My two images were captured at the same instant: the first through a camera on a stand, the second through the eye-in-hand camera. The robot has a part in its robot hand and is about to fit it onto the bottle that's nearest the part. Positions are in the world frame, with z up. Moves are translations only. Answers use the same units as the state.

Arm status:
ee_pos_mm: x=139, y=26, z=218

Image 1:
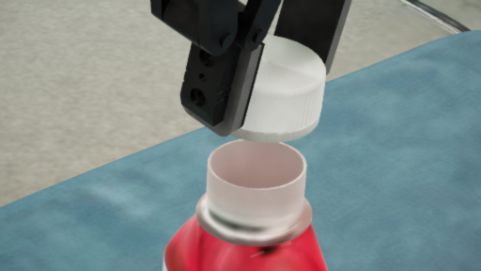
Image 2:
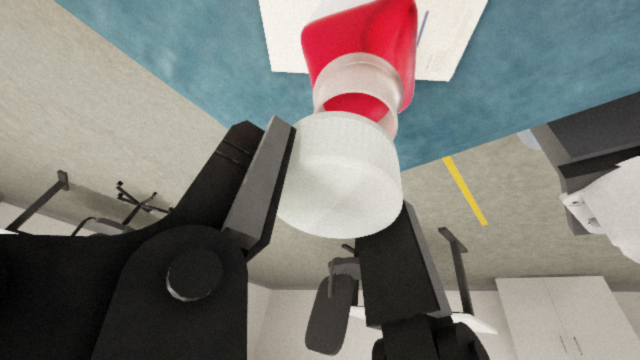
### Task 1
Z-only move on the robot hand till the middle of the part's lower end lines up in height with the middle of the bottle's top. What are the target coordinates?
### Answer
x=139, y=26, z=199
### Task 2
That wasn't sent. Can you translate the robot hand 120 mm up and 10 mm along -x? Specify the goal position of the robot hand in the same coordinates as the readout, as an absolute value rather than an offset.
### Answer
x=129, y=26, z=338
